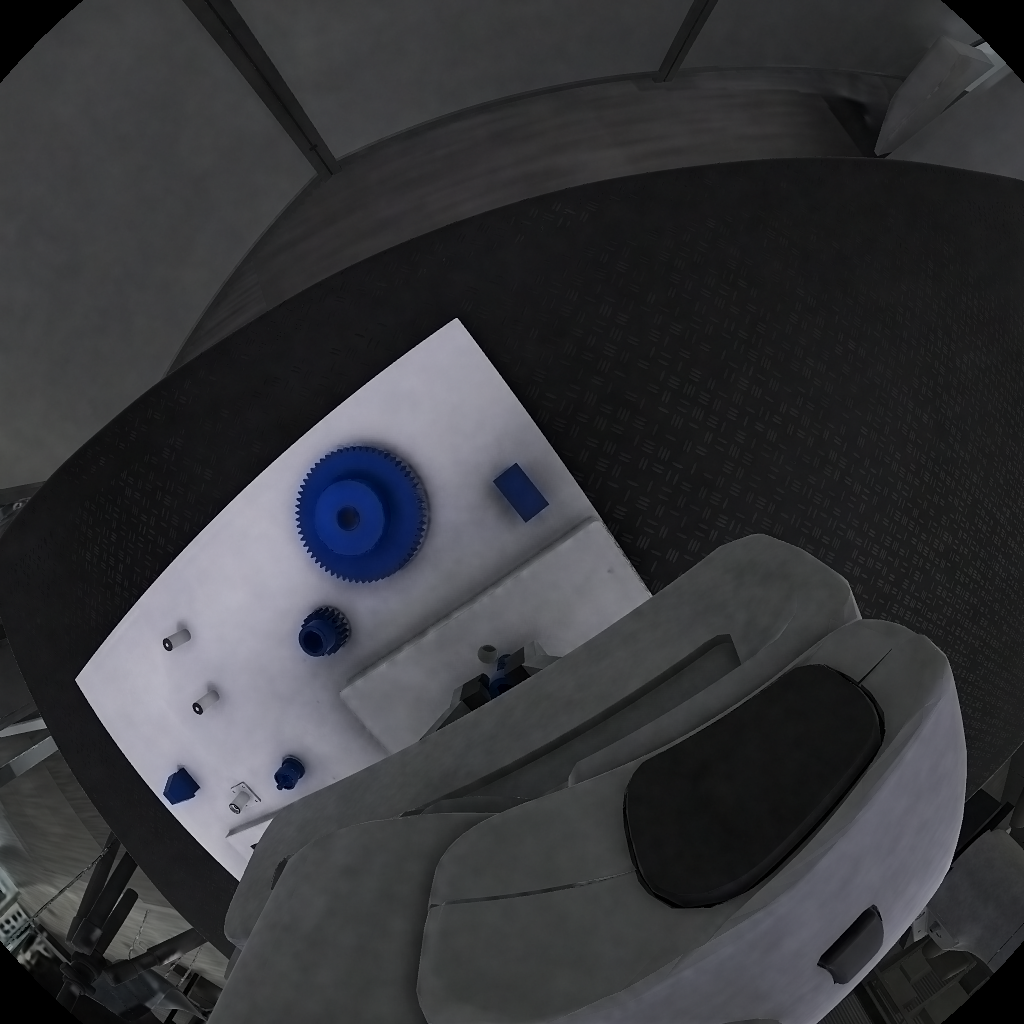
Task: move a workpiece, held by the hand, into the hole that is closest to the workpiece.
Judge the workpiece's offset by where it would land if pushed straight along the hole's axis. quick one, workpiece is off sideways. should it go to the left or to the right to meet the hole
to the left
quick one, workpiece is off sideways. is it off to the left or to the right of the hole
to the right
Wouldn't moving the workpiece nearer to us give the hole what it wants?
Yes
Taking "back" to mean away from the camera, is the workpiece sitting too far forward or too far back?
too far back
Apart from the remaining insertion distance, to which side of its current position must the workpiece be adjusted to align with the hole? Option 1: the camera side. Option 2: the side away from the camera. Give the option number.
1
